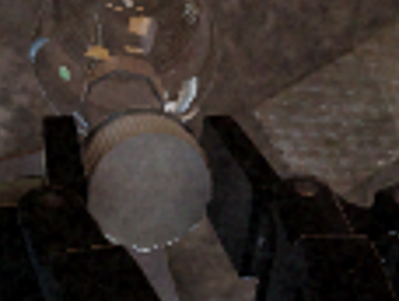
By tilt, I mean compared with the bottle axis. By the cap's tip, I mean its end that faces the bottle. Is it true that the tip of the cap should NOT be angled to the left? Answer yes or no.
yes
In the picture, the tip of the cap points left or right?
left
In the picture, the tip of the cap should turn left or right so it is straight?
right
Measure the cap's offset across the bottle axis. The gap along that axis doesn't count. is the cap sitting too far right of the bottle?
yes
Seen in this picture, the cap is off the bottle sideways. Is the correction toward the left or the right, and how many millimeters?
Toward the left, 4.7 mm
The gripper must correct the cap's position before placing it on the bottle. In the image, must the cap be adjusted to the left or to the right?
To the left
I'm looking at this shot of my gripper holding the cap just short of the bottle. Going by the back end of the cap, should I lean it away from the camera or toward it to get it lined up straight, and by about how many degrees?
Away from the camera, 10°
